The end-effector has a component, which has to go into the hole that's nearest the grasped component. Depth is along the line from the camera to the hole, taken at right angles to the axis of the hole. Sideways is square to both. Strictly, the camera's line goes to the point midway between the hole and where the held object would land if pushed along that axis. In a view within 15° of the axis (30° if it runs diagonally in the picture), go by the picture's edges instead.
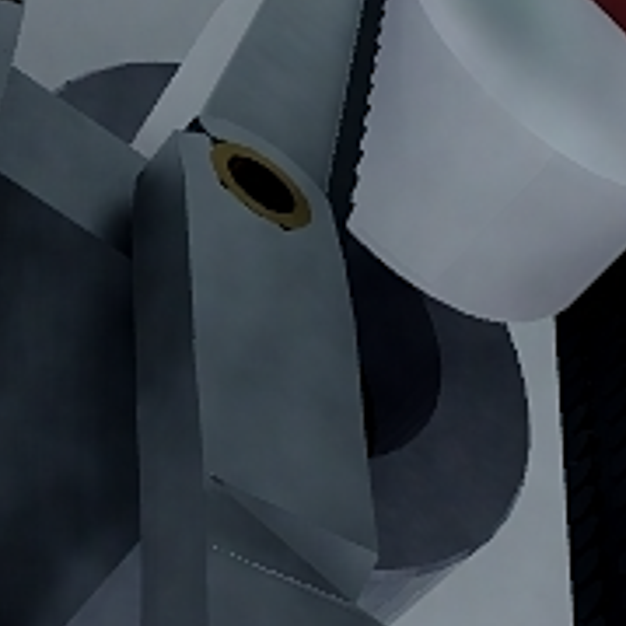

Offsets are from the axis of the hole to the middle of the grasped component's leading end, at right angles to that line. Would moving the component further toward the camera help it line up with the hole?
No

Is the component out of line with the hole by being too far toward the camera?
Yes

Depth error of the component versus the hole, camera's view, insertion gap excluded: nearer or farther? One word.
nearer

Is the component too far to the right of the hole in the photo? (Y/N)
Y

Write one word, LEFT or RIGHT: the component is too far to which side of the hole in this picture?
RIGHT

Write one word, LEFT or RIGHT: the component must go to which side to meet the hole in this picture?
LEFT

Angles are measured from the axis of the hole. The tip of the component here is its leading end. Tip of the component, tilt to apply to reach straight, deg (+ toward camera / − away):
-4.8°

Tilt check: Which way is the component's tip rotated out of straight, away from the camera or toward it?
The tip is rotated 4.8° toward the camera.
